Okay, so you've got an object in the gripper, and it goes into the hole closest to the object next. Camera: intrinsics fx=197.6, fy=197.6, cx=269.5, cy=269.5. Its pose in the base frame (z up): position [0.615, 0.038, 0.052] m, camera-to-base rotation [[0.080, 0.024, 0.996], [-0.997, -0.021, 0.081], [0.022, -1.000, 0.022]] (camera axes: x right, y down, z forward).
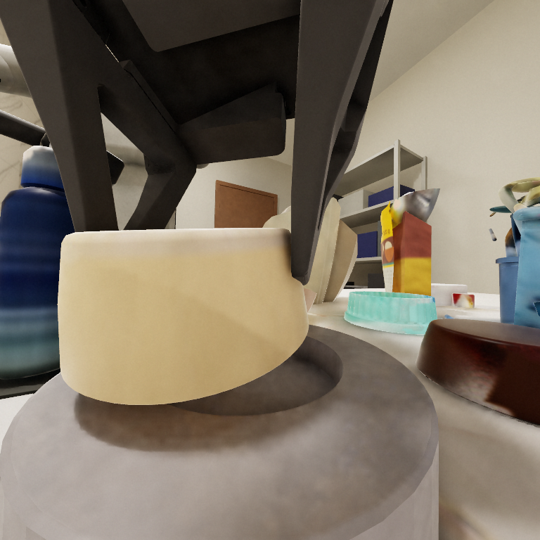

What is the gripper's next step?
Tilt the object's upper end 5° to the right and 11° further from the camera, pivoting on its leading end. Move the object 14.4 mm to the right and 7.9 mm further from the camera. Then slide it straight in.
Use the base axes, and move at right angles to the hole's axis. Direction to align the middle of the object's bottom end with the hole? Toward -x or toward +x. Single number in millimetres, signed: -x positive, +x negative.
-11.6
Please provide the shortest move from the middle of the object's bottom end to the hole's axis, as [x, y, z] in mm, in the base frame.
[11.6, -11.6, 0.0]
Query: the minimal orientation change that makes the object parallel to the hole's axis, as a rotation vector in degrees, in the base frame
[2, 12, 0]
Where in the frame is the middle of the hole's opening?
(246, 351)
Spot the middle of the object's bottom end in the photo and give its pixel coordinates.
(205, 319)
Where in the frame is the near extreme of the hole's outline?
(261, 415)
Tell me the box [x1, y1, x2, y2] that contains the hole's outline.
[139, 327, 342, 415]
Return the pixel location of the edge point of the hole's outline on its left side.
(146, 357)
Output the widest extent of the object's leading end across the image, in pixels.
252
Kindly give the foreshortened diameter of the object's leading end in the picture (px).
106
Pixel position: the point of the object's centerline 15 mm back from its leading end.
(200, 274)
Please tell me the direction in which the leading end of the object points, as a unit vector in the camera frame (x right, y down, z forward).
[0.03, 0.98, 0.19]
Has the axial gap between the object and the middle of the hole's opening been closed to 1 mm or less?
no
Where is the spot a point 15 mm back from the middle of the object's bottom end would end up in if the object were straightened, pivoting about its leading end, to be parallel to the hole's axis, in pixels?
(206, 273)
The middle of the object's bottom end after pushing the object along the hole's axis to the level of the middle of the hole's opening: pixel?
(203, 363)
